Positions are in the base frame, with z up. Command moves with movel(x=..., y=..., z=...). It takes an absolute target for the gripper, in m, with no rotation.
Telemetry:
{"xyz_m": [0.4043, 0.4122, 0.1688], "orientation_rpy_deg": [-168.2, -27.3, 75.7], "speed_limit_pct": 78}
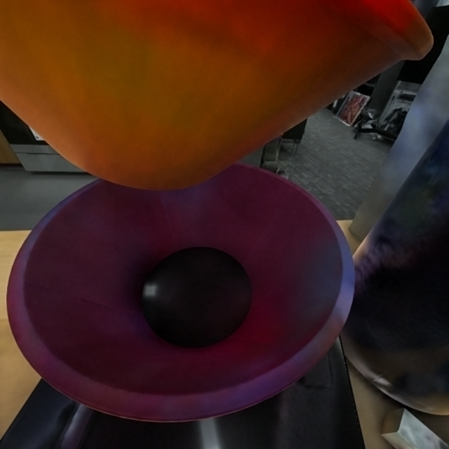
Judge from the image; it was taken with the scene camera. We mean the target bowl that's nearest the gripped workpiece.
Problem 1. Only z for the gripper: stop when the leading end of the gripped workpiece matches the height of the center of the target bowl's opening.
movel(x=0.4043, y=0.4122, z=0.1430)

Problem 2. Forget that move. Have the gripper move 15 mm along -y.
movel(x=0.4043, y=0.3972, z=0.1688)
